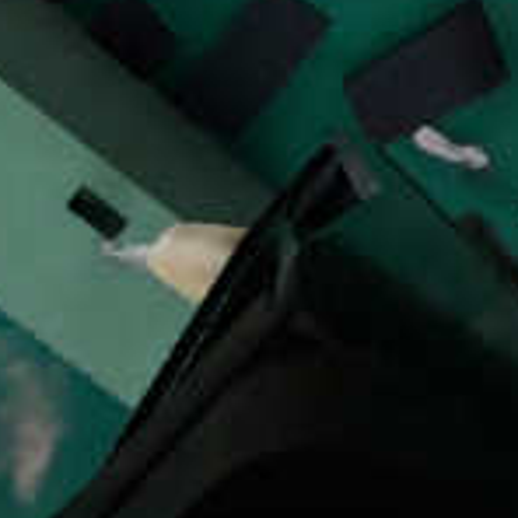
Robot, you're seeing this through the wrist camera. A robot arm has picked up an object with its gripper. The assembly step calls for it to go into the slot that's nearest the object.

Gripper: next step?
Swing the object's rear end 2 degrees to the left and 3 degrees toward the bottom of the picture, pivoting on its leading end. Roll it 2 degrees clockwise, as seen from its rear end. Move the object 1 mm to the left and 4 mm toward the top of the picture. Then slide it straight in.
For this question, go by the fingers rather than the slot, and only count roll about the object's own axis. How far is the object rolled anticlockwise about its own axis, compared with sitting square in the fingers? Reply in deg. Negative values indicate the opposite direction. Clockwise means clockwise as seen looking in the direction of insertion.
-2
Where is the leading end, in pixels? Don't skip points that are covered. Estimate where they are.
[110, 252]
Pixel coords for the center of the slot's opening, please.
[97, 213]
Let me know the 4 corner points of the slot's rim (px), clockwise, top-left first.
[82, 183], [130, 221], [113, 243], [65, 206]
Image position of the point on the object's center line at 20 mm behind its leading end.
[152, 260]
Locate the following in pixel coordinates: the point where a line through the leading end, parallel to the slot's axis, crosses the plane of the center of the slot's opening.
[107, 250]
